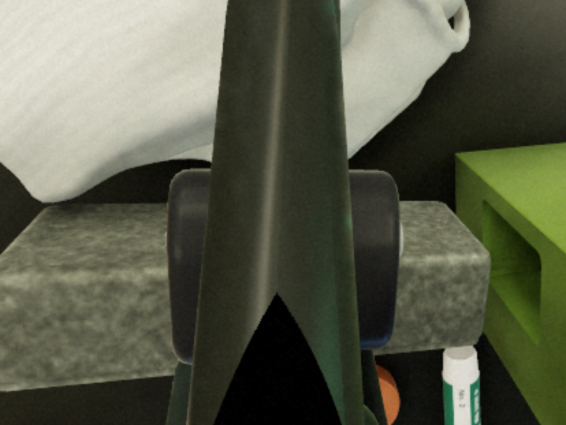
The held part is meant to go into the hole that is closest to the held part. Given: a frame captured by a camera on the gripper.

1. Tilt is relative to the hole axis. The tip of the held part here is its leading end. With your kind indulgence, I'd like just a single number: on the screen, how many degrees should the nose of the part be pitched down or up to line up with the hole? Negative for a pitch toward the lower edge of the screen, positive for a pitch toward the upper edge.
+5°
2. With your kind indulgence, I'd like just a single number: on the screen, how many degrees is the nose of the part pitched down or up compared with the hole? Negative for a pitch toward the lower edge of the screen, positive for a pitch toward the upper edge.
-5°
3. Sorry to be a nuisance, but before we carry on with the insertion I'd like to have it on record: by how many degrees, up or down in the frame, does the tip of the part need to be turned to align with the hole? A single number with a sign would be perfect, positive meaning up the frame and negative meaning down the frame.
+5°
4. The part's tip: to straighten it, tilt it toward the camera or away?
Toward, by 5°.
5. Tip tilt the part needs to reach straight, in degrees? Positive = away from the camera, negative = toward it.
-5°
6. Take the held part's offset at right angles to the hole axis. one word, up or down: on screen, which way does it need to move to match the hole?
down
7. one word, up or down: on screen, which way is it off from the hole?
up
